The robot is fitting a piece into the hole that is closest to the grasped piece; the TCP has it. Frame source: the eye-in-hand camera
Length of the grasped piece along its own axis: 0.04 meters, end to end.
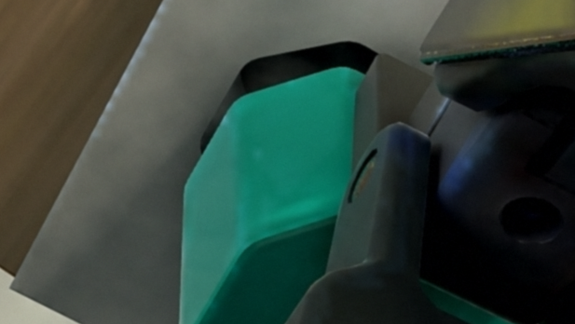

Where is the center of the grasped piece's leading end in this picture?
(323, 194)
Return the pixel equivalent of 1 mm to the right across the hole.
6.7
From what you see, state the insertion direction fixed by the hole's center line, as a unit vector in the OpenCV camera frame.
[0.08, -0.42, 0.90]
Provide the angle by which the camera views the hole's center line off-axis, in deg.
33.8°
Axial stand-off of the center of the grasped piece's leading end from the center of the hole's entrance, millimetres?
7 mm
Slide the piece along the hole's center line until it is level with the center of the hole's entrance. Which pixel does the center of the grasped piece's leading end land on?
(332, 167)
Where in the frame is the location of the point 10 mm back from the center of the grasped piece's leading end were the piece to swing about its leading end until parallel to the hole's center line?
(310, 235)
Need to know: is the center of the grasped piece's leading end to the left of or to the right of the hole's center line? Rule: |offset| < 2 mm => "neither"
neither
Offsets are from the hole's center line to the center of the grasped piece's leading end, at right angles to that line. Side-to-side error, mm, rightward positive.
-1 mm
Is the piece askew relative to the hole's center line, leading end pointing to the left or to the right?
left
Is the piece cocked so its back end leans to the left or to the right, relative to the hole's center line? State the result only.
right
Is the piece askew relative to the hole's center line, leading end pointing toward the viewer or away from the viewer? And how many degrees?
away, 9.8°
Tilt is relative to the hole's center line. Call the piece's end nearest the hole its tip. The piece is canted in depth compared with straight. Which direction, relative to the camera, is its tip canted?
Away from the camera
